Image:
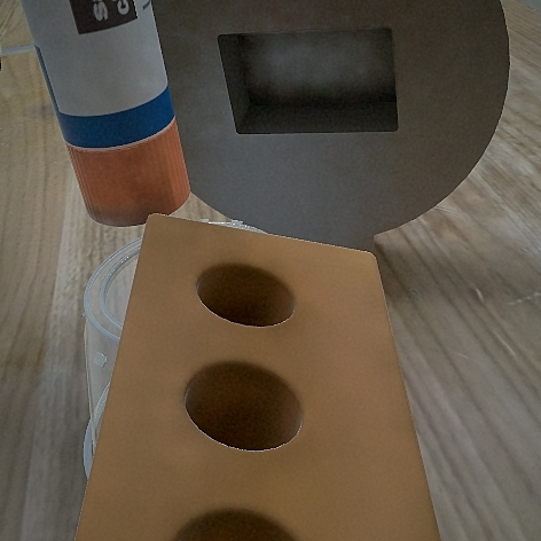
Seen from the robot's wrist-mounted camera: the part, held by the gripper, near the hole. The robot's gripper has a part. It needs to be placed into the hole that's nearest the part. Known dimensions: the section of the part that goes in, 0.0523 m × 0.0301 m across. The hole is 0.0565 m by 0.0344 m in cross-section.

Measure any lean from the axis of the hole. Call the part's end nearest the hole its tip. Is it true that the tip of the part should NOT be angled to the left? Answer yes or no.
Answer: yes

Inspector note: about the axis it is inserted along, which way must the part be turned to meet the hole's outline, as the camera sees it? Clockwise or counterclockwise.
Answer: counterclockwise

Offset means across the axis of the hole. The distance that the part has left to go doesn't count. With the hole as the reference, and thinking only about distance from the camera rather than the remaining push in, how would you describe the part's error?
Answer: Further from the camera than the target
